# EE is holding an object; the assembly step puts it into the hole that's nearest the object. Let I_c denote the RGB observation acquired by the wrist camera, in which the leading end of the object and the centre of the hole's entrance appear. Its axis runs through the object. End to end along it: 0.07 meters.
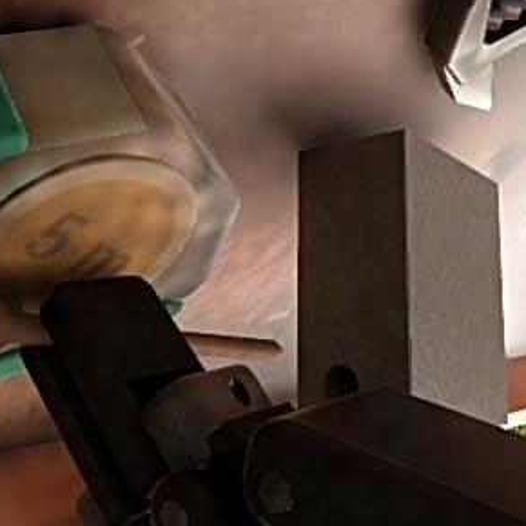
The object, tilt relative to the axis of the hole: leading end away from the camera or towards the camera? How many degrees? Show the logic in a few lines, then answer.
Leading end at [286, 351]
50 mm back along its center line: [84, 334]
If it were straight, that would be at [117, 335]
The difference has a component of 37.0 px away from the camera
At about 3.9 px/mm, that's 37.0 / 3.9 = 9.5 mm
Its rear end leans asin(9.5 / 50) = 11° that way, so its leading end points towards the camera
Answer: towards, 11°
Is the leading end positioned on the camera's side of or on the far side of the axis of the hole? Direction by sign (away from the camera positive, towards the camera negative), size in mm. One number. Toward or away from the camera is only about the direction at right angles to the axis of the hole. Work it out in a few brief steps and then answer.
Leading end at [286, 351], hole at [340, 385]
Gap along the axis ≈ 19.1 mm
Pushed straight in, it lands at [332, 356]
Its miss has a component of 9.5 px away from the camera
Scale that way ≈ 3.72 px/mm
Offset = 9.5 / 3.72 = 2.6 mm
Answer: 2.6
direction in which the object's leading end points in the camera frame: [0.77, 0.14, 0.62]
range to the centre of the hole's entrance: 18.5 cm
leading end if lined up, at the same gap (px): [294, 383]
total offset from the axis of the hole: 7.1 mm
